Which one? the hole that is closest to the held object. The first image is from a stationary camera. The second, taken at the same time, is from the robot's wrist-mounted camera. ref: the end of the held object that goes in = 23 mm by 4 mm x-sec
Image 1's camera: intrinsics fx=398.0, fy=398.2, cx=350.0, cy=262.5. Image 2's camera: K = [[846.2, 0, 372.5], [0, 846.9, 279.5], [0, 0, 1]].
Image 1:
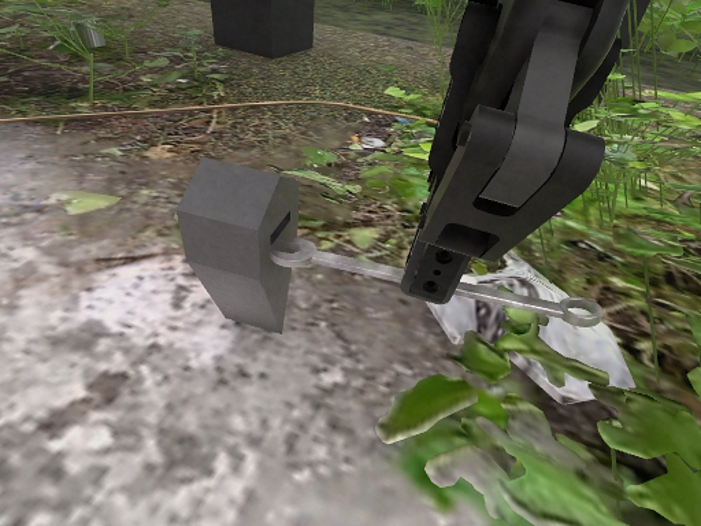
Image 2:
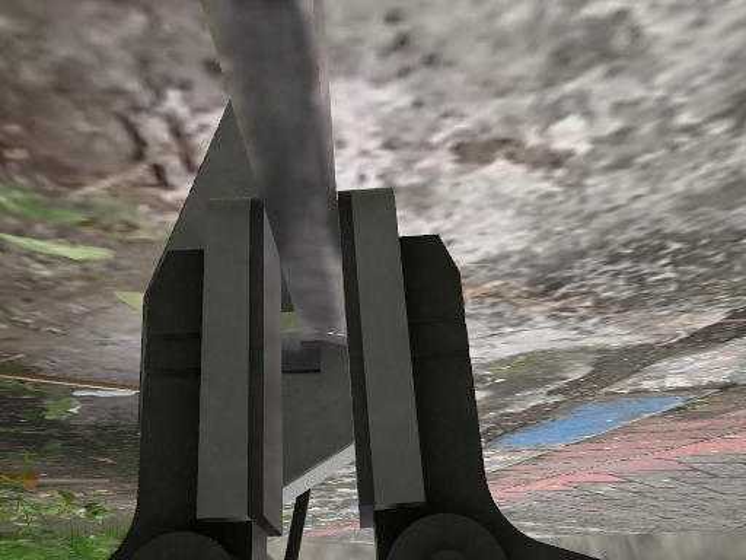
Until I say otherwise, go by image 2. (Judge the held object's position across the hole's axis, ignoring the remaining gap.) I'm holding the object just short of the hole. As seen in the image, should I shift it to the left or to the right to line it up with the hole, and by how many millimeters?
To the left, 13.8 mm

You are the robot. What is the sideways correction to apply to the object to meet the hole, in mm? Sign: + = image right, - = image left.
-13.8 mm

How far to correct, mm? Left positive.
13.8 mm

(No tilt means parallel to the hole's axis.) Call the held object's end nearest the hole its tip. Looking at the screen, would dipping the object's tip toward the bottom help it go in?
Yes

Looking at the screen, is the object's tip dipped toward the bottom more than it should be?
No

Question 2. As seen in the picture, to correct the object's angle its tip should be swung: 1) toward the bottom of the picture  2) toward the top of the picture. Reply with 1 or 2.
1

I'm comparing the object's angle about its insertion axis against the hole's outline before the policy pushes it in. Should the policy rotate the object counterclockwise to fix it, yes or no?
Yes.

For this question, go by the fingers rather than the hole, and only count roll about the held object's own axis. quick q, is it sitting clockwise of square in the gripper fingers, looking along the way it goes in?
yes

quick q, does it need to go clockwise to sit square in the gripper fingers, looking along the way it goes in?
no

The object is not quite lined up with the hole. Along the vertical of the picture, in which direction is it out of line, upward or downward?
Upward

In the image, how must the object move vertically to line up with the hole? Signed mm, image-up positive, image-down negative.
-2.7 mm
